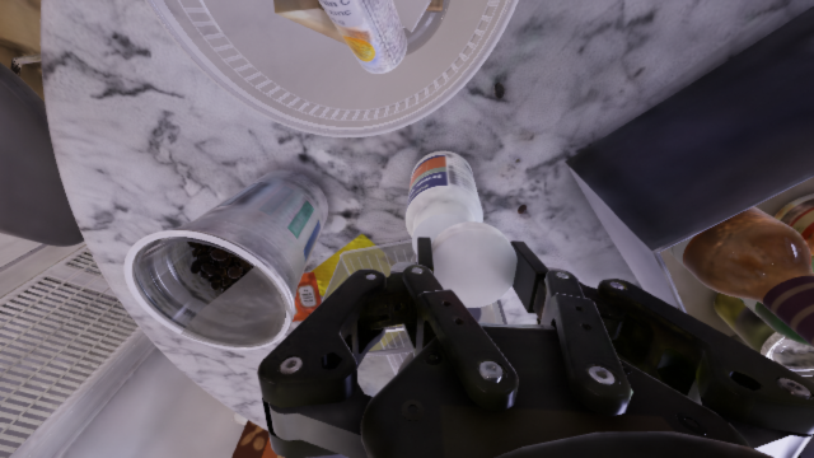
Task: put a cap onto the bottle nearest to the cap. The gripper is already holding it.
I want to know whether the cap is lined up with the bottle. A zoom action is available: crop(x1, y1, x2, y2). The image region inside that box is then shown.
crop(400, 160, 590, 350)
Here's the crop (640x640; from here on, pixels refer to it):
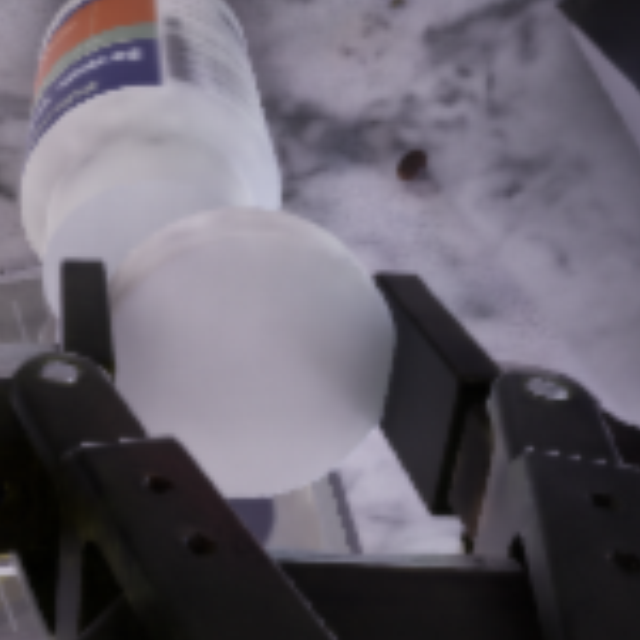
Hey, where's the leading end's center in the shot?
x=234, y=341
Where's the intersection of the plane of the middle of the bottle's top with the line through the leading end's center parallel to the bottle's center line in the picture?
x=223, y=267
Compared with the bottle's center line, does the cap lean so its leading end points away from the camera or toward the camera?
away
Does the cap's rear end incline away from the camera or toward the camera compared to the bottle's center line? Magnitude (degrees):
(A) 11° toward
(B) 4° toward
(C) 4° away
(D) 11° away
A
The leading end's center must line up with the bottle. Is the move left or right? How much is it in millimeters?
12.6 mm left
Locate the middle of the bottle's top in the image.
x=153, y=277
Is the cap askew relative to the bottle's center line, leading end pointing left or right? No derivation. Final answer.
left
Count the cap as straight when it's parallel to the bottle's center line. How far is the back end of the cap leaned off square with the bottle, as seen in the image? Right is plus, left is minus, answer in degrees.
4°
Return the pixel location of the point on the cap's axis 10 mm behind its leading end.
x=244, y=371
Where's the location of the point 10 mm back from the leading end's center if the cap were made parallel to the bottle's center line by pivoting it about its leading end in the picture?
x=240, y=382
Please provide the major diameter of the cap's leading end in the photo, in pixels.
289
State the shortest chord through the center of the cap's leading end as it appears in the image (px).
253
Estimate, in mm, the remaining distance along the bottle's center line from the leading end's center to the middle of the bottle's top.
20.5 mm
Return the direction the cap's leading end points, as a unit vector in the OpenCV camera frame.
[0.04, -0.37, 0.93]
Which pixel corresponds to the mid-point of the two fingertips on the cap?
x=229, y=315
